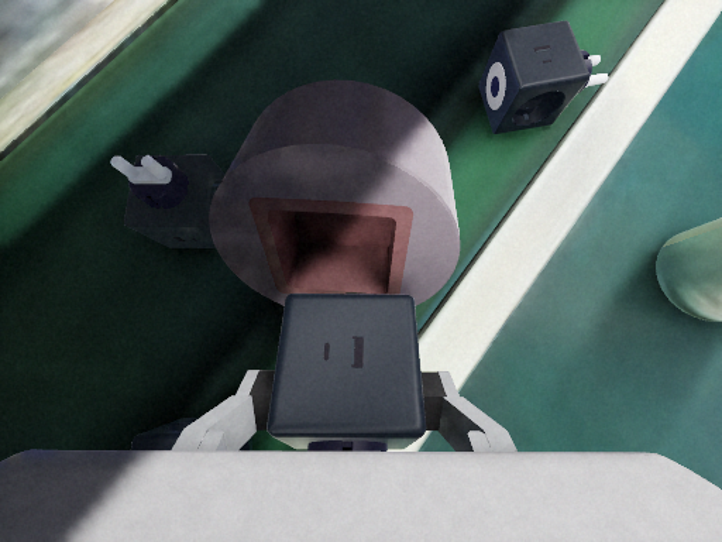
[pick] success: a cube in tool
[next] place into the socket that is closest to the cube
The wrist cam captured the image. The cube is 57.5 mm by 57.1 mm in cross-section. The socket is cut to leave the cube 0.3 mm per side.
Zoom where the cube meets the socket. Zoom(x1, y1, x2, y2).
zoom(160, 110, 570, 520)
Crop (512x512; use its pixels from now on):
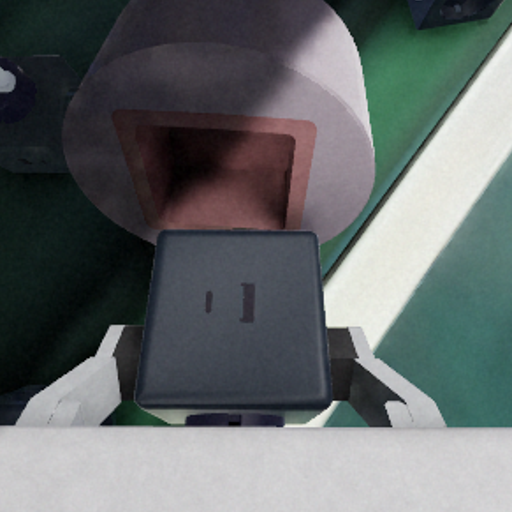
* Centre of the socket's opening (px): [218, 184]
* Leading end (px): [239, 259]
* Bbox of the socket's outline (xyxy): [132, 123, 296, 230]
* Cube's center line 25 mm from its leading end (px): [237, 320]
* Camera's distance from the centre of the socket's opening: 16.6 cm
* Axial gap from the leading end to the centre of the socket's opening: 21.3 mm
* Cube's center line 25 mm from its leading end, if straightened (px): [232, 317]
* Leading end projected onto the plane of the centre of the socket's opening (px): [244, 217]
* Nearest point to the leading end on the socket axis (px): [210, 227]
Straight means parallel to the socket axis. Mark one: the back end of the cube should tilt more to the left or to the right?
left
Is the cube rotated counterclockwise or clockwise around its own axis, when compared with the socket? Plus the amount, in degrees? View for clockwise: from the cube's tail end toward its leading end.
0°
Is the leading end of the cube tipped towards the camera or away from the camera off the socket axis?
Towards
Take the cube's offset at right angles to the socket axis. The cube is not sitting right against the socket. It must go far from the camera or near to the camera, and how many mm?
Near to the camera, by 19.6 mm.
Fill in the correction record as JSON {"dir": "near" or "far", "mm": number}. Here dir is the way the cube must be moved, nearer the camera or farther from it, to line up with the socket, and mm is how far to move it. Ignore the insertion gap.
{"dir": "near", "mm": 19.6}
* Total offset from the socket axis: 23.5 mm
